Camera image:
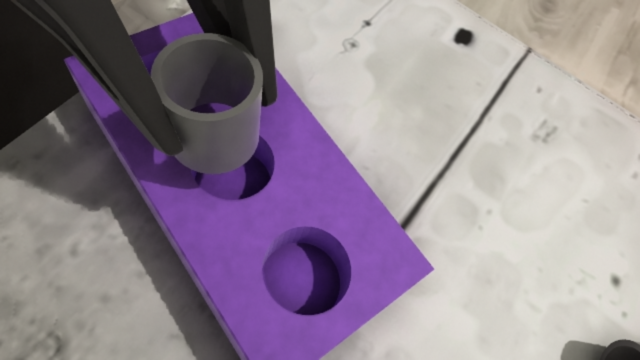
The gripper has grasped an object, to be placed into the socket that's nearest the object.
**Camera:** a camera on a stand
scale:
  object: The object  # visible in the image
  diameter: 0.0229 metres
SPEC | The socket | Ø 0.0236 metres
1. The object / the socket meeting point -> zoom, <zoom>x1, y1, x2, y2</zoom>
<zoom>130, 20, 340, 230</zoom>
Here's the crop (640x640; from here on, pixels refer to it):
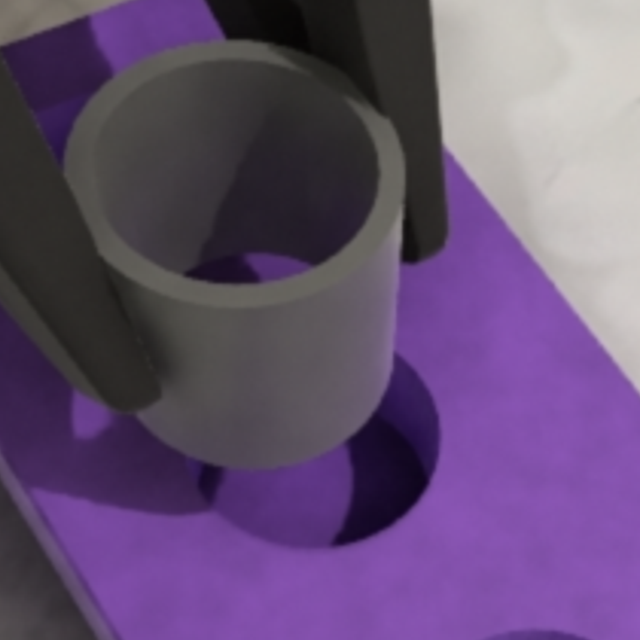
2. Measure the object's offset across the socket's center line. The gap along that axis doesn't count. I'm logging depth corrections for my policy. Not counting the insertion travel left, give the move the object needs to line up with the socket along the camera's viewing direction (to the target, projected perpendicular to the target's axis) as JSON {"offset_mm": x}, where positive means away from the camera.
{"offset_mm": -1.3}
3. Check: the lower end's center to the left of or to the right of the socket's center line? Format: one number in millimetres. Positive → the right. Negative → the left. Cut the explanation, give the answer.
-4.7
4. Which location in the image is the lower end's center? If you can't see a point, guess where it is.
[256, 348]
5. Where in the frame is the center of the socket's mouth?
[314, 432]
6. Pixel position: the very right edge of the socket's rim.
[440, 428]
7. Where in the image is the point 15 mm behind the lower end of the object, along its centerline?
[246, 243]
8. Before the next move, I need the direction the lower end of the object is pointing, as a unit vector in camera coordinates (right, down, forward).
[-0.16, 0.43, 0.89]
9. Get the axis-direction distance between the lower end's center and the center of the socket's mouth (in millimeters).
13.1
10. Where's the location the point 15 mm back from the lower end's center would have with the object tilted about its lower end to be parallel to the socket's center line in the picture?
[248, 243]
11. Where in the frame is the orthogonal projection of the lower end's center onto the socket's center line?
[313, 360]
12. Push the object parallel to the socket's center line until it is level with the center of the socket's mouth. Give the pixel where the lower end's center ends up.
[262, 421]
